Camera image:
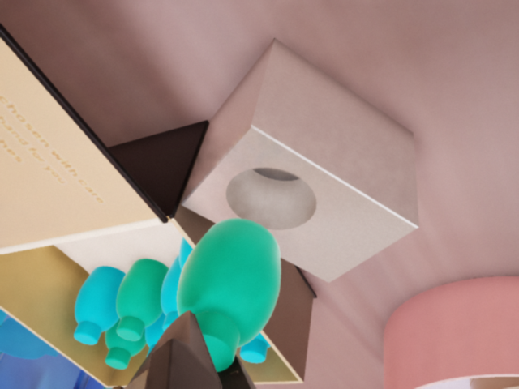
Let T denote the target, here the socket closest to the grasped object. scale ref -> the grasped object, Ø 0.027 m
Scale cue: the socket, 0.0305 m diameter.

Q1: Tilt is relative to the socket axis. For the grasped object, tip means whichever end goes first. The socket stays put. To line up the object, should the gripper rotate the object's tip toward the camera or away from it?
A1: Rotate the tip 15° toward the camera.
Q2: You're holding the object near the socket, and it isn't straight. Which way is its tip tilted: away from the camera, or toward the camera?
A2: away
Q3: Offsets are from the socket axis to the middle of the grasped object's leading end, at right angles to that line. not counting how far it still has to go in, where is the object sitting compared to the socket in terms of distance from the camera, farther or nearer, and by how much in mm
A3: nearer, 3 mm
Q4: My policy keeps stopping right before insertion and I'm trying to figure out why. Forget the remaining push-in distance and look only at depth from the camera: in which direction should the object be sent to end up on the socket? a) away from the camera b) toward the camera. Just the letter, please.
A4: a
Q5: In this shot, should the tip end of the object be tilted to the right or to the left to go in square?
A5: It should be tilted to the left.
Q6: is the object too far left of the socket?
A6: yes
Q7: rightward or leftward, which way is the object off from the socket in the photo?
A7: leftward
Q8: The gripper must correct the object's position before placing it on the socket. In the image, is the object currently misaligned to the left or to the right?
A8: To the left
